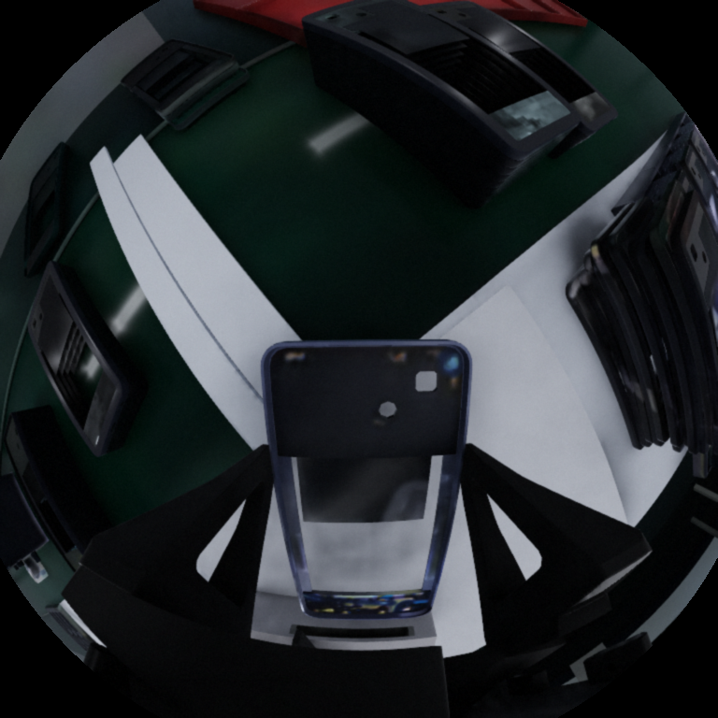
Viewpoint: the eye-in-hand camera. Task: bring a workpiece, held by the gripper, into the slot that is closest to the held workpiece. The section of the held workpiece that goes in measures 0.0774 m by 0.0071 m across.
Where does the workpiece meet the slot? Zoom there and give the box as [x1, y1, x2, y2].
[140, 270, 560, 690]
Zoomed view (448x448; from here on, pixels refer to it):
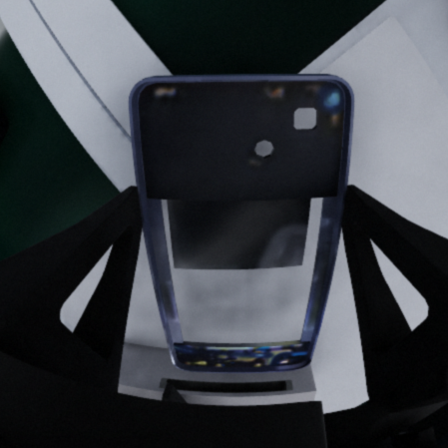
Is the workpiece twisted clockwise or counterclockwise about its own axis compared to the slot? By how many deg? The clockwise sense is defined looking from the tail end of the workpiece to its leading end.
0°
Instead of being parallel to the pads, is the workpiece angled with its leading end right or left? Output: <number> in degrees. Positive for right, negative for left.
0
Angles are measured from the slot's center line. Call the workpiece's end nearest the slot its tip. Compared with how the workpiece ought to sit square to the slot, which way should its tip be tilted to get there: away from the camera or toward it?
Toward it
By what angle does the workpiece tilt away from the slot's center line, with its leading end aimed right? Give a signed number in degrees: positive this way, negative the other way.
-1
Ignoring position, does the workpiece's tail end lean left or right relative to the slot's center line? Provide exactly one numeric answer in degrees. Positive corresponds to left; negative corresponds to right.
-1
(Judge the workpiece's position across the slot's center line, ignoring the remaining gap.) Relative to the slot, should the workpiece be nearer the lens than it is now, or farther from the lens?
Farther
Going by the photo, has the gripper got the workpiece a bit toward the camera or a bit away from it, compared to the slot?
A bit toward the camera, 5.7 mm.
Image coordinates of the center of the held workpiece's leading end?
(241,369)
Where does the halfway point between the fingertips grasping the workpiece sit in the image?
(242,201)
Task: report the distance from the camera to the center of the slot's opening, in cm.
22.9 cm
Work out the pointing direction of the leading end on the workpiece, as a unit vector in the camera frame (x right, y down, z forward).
[0.01, 0.99, 0.13]
